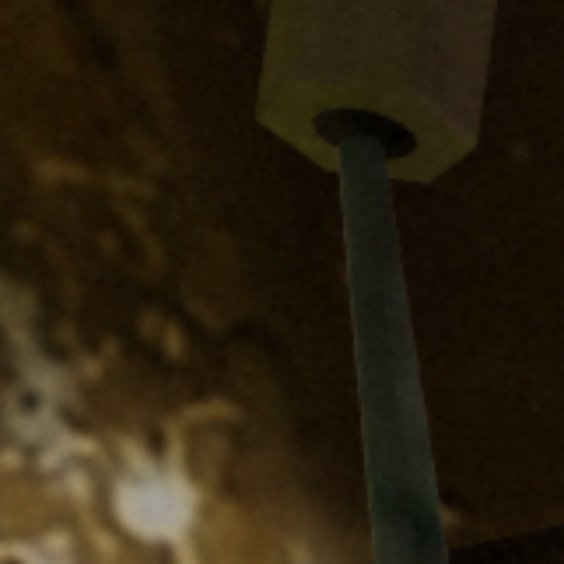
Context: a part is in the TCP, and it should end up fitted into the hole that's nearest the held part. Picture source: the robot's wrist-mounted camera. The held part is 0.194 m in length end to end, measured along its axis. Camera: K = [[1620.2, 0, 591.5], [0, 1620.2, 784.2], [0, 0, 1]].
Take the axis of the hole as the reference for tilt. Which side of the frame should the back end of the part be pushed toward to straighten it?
Left
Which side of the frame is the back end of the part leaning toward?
Right
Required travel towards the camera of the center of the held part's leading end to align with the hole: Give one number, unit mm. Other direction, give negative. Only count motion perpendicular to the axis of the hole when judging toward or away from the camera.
-2
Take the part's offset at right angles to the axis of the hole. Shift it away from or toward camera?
Away
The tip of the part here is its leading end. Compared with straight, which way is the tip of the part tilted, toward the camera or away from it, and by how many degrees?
Away from the camera, 9°
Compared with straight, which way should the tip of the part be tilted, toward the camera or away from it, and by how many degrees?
Toward the camera, 9°
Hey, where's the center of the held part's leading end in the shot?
[360, 148]
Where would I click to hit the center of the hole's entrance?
[365, 134]
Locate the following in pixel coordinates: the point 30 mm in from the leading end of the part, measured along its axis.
[406, 524]
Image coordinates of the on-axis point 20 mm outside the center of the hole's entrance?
[327, 386]
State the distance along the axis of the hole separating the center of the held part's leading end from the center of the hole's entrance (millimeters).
2 mm
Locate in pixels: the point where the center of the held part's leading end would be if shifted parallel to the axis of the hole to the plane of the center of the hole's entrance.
[364, 121]
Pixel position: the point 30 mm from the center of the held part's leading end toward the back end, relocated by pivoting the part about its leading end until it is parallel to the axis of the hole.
[302, 535]
